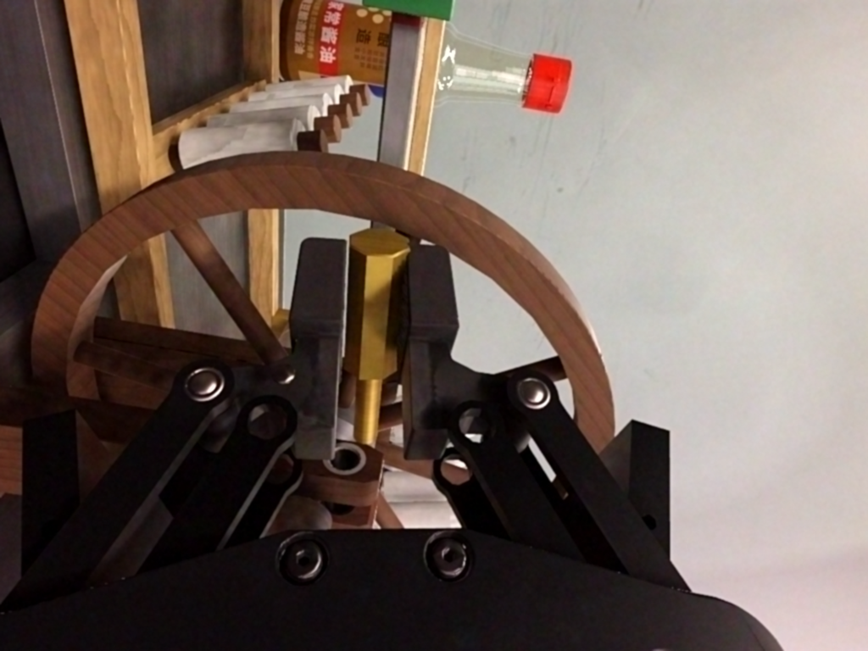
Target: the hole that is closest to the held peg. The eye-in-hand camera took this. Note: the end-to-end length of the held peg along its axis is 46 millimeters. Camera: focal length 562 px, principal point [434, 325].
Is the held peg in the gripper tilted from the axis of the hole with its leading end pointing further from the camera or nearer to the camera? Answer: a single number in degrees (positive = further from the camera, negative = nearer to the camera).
1
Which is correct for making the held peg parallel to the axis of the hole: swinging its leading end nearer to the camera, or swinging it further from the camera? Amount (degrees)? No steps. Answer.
1° nearer
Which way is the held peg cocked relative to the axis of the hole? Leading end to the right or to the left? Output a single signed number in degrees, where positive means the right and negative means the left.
0
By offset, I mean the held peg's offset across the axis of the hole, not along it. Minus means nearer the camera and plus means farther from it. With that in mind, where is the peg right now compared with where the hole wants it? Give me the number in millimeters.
+1.8 mm
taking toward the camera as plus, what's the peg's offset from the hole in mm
-1.8 mm
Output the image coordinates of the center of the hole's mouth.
[344, 458]
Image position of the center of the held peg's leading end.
[364, 438]
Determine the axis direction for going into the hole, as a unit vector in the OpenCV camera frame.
[-0.12, 0.83, 0.54]
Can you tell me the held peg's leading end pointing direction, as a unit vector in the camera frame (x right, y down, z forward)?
[-0.12, 0.82, 0.56]
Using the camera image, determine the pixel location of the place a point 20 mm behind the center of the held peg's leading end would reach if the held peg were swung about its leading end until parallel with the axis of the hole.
[370, 362]
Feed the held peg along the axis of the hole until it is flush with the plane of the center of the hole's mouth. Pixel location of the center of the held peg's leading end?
[363, 453]
